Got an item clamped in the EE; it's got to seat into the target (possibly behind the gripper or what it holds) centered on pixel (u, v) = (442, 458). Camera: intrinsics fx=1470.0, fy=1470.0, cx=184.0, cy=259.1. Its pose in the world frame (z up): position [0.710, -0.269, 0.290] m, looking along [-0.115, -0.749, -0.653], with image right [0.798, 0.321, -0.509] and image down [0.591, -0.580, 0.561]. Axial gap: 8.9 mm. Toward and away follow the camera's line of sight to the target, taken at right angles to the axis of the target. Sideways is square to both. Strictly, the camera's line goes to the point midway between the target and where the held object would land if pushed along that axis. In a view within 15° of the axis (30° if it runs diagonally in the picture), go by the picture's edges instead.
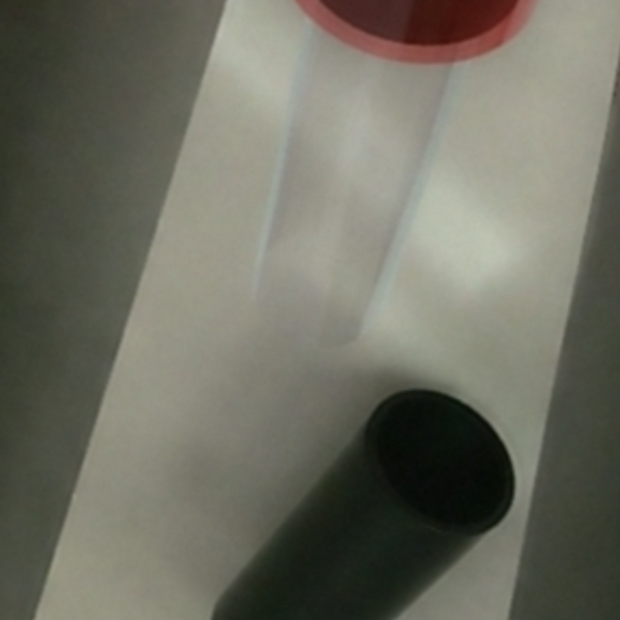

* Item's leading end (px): (317, 290)
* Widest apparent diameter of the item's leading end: 133 px
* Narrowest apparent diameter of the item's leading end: 111 px
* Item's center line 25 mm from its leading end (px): (377, 82)
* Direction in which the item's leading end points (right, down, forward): [-0.07, 0.53, 0.84]
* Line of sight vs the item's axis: 32.3°
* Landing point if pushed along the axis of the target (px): (274, 352)
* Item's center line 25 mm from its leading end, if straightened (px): (470, 67)
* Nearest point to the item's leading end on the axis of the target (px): (495, 402)
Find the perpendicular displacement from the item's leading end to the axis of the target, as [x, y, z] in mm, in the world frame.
[15.8, 0.0, -1.5]
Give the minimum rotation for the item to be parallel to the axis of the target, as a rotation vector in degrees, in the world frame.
[-13, 0, -9]
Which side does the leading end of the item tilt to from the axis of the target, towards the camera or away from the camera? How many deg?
Away, 13.1°
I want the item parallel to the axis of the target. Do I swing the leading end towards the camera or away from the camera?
Towards
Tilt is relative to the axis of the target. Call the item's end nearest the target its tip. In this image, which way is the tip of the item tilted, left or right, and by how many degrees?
Right, 8.5 degrees
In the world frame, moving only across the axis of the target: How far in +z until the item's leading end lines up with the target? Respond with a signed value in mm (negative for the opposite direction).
-1.5
